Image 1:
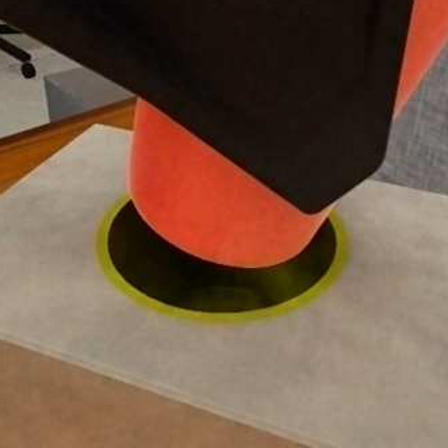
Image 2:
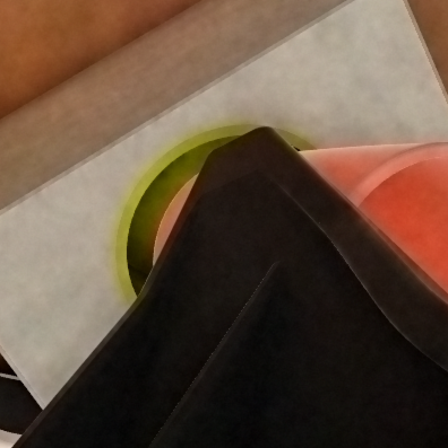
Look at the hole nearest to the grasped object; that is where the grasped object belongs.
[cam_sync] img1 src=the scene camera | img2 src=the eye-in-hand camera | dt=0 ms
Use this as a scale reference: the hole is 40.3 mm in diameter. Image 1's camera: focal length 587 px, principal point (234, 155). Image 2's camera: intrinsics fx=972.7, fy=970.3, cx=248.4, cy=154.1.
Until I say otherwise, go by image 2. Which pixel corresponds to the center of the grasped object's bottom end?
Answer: (236, 250)
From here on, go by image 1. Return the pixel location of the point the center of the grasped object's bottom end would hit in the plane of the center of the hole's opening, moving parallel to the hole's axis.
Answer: (218, 224)
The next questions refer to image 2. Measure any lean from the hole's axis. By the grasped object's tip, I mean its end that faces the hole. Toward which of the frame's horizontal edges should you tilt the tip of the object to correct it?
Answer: Toward the top edge
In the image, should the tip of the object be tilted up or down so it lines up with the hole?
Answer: up
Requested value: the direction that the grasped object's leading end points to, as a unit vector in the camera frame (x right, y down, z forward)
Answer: [-0.51, -0.07, 0.86]
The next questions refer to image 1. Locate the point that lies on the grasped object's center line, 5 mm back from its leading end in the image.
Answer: (227, 183)
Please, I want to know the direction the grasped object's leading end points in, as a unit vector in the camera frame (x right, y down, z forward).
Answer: [-0.30, 0.81, 0.50]
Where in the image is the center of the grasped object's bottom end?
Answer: (218, 206)
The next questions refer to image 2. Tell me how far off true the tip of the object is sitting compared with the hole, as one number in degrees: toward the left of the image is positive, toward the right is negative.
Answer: 12°
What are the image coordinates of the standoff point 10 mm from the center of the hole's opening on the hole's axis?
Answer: (256, 266)
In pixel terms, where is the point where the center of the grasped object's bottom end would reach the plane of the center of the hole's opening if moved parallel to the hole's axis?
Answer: (228, 242)
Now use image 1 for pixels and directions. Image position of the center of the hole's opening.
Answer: (221, 230)
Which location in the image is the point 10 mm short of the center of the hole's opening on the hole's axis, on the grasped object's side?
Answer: (222, 182)
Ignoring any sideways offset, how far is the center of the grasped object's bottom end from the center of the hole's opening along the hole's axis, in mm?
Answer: 4.0 mm
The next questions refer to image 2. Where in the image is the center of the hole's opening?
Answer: (237, 244)
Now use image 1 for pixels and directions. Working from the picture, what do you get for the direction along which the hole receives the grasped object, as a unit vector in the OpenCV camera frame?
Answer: [-0.03, 0.87, 0.49]
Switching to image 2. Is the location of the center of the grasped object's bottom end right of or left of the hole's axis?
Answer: left
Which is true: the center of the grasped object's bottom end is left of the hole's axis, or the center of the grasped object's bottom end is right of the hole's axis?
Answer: left
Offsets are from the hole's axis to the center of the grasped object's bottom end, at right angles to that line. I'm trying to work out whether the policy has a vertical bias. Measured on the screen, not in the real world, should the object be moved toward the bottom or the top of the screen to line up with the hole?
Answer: Bottom
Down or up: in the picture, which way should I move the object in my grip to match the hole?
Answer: down
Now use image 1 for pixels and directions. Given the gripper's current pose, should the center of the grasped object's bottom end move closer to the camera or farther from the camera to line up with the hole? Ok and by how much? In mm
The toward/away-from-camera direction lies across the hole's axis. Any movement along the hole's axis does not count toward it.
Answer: 1.6 mm closer
